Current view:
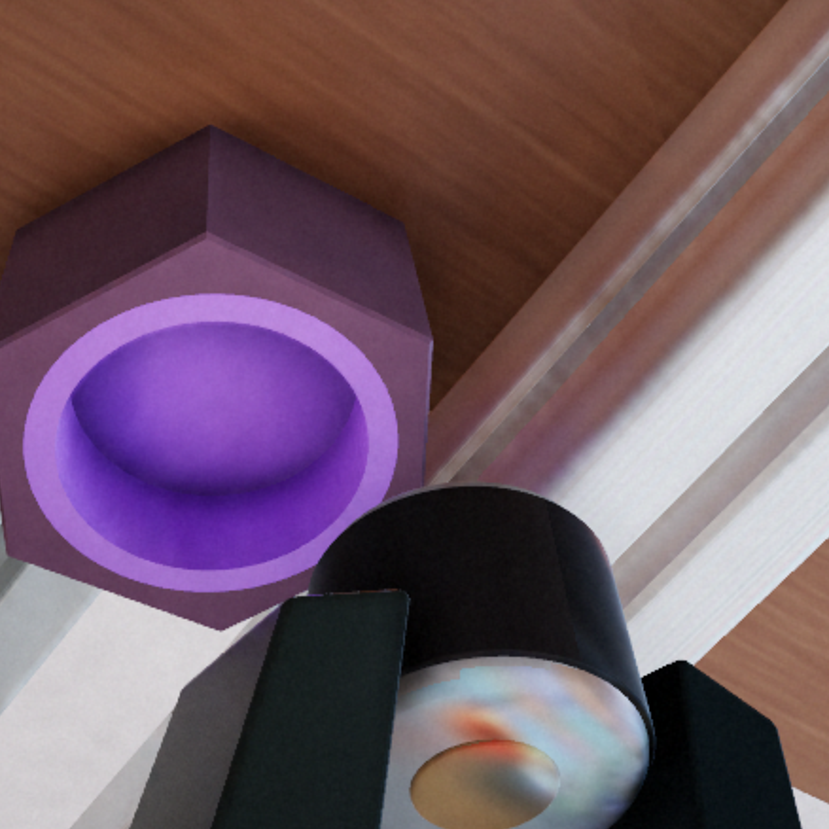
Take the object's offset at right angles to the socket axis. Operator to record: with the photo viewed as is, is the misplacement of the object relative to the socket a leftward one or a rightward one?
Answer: Rightward

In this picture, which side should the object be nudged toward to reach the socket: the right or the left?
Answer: It should be nudged toward the left.

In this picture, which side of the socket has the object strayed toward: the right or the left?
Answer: It has strayed toward the right.

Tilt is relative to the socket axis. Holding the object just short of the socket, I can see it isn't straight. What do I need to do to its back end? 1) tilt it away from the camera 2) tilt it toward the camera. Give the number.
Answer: 2

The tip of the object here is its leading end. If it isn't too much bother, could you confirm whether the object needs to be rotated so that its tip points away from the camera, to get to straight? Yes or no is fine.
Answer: Yes

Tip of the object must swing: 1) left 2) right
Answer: 1

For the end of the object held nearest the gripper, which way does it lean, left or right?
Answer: left
